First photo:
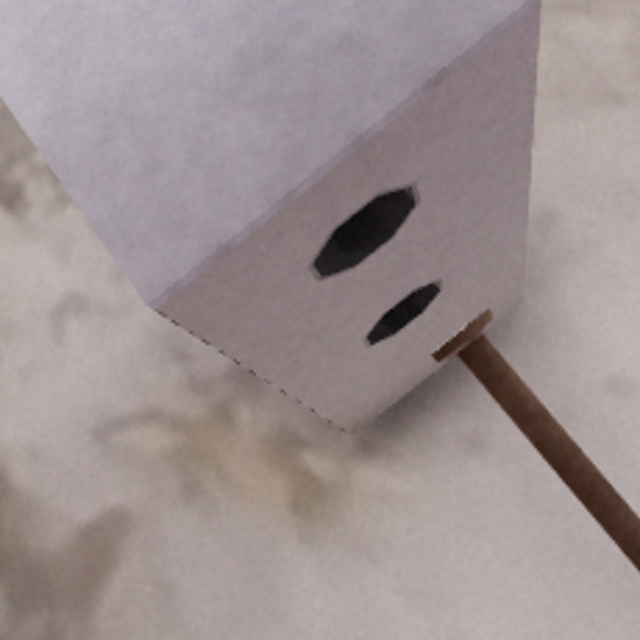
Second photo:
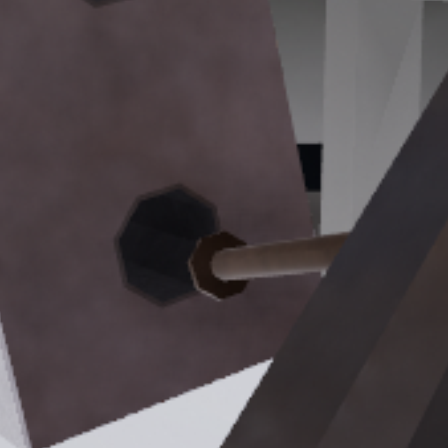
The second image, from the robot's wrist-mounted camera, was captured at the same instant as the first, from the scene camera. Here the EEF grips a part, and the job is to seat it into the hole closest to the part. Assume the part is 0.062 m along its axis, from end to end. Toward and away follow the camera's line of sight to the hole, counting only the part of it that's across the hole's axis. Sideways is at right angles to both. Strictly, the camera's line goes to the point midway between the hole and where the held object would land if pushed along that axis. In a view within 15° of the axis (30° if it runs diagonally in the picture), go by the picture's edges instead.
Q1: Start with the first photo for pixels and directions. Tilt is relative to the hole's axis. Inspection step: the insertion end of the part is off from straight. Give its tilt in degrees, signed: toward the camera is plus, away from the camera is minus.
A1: 13°
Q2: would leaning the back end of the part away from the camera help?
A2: no
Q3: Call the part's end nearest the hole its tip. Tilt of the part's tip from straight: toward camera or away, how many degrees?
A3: Toward, 13°
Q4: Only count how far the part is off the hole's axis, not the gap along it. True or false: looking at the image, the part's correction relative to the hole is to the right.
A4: False
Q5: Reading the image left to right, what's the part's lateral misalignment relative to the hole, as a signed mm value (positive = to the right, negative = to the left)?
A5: +0.6 mm
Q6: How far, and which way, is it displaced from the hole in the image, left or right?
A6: 0.6 mm right
